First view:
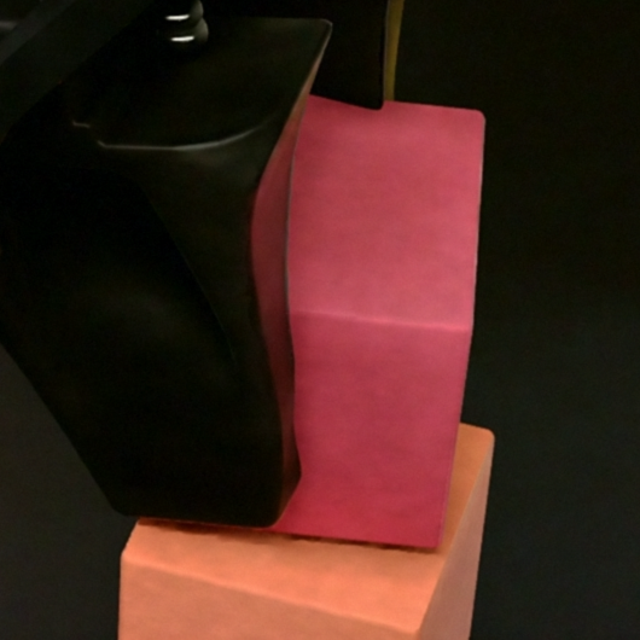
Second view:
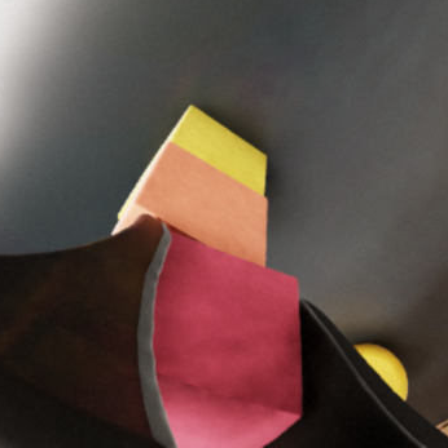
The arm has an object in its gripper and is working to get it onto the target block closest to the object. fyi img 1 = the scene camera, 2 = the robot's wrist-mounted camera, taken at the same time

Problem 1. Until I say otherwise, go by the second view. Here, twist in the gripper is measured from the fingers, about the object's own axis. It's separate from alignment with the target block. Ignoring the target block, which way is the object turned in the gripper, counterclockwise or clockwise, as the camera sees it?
It's turned counterclockwise in the gripper.
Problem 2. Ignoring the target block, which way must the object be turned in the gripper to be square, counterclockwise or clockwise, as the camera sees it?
It must be turned clockwise in the gripper.
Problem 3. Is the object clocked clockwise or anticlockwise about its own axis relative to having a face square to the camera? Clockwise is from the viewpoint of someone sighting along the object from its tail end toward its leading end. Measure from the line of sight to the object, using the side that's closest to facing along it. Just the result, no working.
clockwise
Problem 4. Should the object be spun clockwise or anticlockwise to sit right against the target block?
clockwise
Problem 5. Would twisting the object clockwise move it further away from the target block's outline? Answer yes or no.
No
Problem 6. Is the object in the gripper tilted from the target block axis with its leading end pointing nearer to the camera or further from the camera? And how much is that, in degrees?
further, 0.6 degrees
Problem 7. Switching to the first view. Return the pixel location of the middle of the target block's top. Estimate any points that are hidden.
(312, 490)
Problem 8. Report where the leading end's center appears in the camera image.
(304, 424)
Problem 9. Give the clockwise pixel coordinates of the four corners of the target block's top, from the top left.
(210, 356), (498, 427), (420, 634), (117, 557)
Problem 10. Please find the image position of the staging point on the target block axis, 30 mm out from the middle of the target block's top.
(328, 298)
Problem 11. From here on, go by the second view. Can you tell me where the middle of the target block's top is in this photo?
(166, 286)
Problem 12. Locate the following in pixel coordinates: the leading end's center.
(197, 300)
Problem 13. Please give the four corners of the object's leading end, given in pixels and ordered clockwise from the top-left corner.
(144, 218), (300, 277), (240, 361), (112, 315)
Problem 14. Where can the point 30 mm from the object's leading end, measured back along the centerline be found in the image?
(172, 406)
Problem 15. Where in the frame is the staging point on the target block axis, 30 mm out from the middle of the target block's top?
(133, 387)
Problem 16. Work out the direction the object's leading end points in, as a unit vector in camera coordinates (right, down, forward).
[0.12, -0.38, 0.92]
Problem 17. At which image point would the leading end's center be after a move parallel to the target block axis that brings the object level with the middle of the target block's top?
(199, 293)
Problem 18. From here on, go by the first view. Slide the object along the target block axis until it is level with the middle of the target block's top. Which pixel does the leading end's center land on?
(303, 440)
